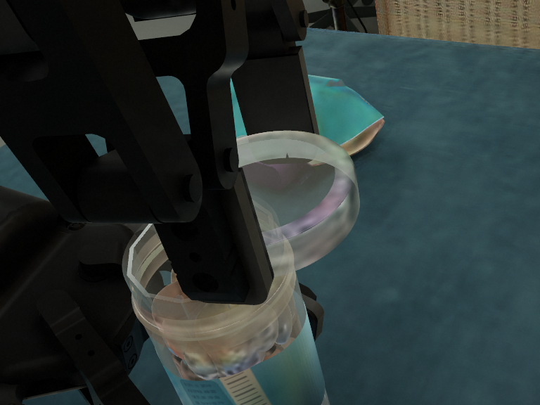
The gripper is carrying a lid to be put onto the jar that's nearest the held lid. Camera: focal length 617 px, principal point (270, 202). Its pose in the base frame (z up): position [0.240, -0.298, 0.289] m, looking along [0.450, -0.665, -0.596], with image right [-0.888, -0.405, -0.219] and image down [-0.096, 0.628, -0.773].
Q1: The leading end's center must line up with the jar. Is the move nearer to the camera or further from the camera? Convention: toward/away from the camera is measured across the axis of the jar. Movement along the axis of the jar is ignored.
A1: Further
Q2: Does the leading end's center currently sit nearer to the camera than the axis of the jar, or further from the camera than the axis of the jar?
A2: Nearer
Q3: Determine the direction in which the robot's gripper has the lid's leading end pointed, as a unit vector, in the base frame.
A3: [0.00, 0.01, -1.00]
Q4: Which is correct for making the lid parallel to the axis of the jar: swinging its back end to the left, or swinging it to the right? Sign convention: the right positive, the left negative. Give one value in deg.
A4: 0
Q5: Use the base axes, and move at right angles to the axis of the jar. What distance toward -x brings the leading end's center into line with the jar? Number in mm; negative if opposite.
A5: -24
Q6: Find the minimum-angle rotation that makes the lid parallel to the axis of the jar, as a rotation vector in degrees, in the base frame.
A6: [0, 0, 0]
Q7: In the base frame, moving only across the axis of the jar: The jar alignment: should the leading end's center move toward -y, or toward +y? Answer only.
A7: +y
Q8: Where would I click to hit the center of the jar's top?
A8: (199, 244)
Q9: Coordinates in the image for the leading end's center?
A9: (265, 212)
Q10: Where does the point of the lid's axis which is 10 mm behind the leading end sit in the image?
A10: (257, 185)
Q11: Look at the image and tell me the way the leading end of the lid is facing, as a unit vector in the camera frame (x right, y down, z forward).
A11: [0.21, 0.78, 0.59]
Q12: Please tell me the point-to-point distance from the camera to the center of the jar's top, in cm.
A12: 19.7 cm
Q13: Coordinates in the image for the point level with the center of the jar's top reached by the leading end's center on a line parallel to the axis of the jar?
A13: (273, 241)
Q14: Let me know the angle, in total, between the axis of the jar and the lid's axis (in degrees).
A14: 0°
